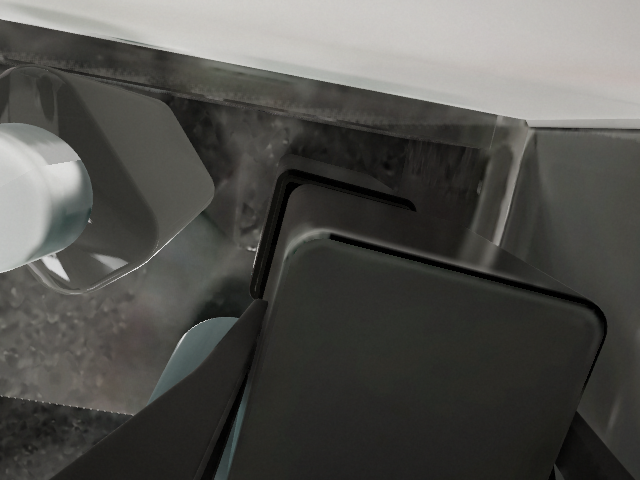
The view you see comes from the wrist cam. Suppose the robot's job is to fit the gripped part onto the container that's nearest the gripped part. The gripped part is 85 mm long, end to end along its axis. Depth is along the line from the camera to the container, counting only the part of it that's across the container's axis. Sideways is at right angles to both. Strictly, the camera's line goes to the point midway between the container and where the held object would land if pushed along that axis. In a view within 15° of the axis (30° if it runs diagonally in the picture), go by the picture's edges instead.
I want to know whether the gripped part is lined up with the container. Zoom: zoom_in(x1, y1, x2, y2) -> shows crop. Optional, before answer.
zoom_in(210, 100, 590, 480)
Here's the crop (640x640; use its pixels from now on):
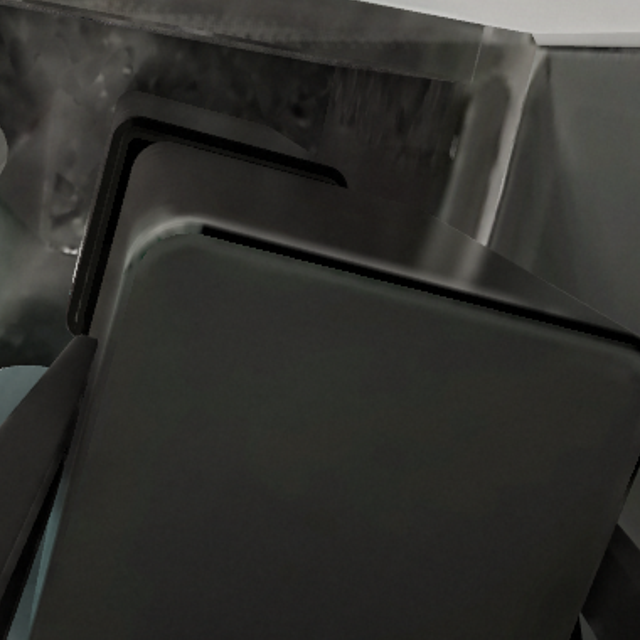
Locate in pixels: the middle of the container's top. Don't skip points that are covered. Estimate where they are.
[208, 264]
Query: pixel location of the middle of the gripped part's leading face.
[253, 320]
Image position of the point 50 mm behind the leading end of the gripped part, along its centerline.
[292, 415]
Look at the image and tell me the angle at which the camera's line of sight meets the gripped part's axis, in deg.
19.4°
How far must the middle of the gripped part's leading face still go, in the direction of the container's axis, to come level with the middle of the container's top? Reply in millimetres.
46 mm
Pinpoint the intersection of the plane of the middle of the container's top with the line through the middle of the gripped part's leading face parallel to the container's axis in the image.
[229, 265]
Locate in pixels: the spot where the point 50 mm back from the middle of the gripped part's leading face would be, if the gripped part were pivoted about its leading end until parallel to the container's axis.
[296, 417]
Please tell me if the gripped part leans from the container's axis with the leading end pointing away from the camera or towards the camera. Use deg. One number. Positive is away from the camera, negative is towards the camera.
+0.8
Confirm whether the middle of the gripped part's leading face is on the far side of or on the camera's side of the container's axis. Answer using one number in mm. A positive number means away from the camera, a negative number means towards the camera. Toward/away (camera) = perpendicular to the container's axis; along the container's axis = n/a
+3
